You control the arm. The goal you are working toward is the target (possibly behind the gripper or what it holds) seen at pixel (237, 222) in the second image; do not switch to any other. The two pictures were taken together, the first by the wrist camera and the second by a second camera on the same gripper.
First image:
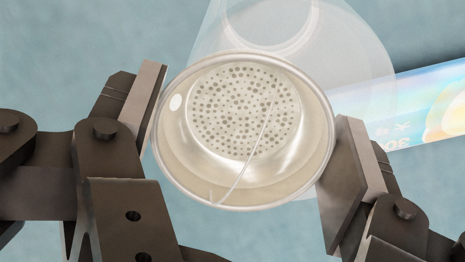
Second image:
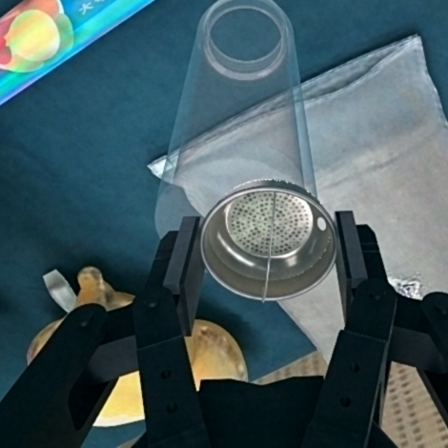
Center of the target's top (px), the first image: [288, 106]
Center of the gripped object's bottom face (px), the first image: [243, 113]
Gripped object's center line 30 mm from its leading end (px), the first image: [241, 171]
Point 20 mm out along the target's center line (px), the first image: [293, 131]
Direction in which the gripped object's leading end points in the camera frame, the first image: [0.03, -0.52, 0.85]
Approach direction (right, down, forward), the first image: [0.02, -0.38, 0.93]
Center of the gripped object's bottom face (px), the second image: [269, 221]
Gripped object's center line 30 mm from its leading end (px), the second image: [267, 276]
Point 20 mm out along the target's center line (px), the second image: [235, 262]
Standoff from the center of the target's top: 4.7 mm
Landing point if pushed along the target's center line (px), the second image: [269, 212]
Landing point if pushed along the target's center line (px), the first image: [243, 107]
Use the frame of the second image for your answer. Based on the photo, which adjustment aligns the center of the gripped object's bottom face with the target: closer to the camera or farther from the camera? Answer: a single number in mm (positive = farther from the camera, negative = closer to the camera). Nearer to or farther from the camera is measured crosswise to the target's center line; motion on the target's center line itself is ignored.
5.3
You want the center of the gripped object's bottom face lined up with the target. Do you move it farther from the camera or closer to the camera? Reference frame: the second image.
Farther
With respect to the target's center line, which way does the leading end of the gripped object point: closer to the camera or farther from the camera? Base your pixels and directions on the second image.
Farther
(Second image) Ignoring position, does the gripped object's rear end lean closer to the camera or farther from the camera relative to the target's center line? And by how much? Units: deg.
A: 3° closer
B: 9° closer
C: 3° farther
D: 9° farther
B
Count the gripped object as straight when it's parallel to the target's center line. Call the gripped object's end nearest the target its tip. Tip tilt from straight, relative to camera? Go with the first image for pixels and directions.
9° toward the camera.
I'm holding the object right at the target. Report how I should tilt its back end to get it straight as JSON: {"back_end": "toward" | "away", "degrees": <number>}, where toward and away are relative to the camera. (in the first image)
{"back_end": "toward", "degrees": 9}
